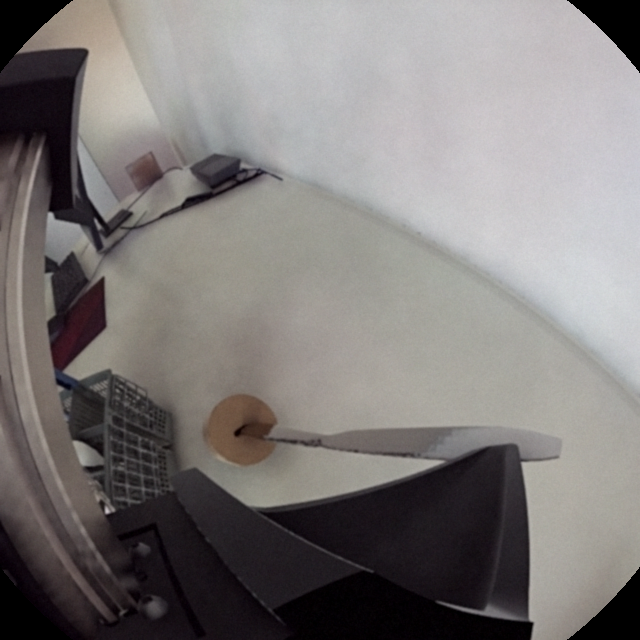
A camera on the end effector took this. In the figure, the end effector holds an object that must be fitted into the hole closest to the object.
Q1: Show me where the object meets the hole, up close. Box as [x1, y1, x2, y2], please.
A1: [220, 380, 320, 480]
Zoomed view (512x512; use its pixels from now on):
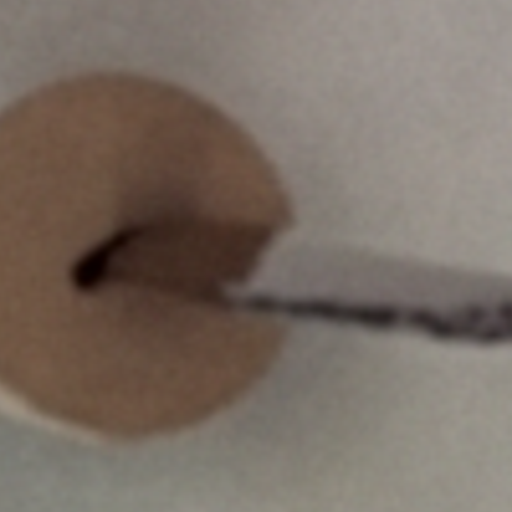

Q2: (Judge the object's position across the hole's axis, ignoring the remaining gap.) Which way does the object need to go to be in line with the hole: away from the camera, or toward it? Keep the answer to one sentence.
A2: It needs to go toward the camera.

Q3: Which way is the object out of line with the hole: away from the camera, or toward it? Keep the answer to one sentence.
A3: It is out of line away from the camera.

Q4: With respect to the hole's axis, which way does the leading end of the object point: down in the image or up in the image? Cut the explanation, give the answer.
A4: Up

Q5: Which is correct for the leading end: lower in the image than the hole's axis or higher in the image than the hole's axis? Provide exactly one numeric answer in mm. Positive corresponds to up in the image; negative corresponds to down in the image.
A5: 0

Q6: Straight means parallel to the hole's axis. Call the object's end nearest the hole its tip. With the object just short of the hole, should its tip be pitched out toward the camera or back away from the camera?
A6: Back away from the camera

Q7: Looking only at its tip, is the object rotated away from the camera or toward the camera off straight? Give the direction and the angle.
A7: Toward the camera, 2°
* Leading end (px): [144, 245]
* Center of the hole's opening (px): [127, 254]
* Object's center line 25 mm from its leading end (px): [199, 257]
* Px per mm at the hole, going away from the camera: 5.5
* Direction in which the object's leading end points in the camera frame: [-0.57, 0.27, 0.78]
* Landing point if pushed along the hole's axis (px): [142, 246]
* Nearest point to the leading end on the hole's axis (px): [129, 253]
